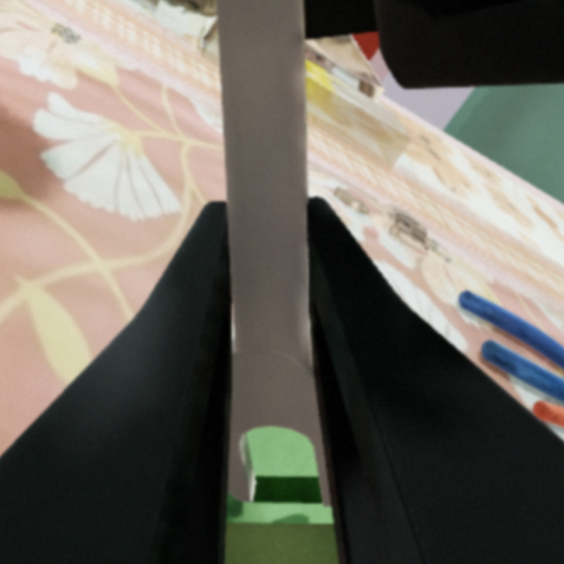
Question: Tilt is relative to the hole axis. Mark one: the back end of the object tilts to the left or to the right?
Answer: left
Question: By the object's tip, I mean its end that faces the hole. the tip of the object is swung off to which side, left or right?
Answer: right
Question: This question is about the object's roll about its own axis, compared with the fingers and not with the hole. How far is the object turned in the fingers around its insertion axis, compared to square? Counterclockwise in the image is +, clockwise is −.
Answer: -10.6°
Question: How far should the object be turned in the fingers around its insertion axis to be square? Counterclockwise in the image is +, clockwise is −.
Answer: 10.6°
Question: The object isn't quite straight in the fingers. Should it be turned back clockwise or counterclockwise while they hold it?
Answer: It should be turned back counterclockwise, 10.6 degrees.
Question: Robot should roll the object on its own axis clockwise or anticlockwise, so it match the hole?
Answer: anticlockwise
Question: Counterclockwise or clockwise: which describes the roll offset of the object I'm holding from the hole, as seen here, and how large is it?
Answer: Clockwise, 10.4°.
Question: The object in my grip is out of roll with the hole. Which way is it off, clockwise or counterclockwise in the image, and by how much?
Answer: Clockwise, by 10.4°.
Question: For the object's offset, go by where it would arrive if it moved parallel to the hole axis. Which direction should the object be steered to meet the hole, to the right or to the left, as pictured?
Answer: It should be steered to the right.
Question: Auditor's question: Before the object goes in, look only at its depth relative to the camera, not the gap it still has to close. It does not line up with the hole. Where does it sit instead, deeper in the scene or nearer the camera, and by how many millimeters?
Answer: Nearer the camera, 4.3 mm
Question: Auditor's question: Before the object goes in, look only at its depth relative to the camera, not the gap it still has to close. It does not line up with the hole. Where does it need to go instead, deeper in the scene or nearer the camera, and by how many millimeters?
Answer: Deeper in the scene, 4.3 mm
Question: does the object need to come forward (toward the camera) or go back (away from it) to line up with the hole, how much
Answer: back, 4.3 mm
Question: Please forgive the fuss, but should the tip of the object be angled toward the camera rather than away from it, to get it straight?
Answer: Yes
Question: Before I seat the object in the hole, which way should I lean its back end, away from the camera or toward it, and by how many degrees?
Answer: Away from the camera, by 5.6 degrees.
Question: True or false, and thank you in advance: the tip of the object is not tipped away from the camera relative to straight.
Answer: False
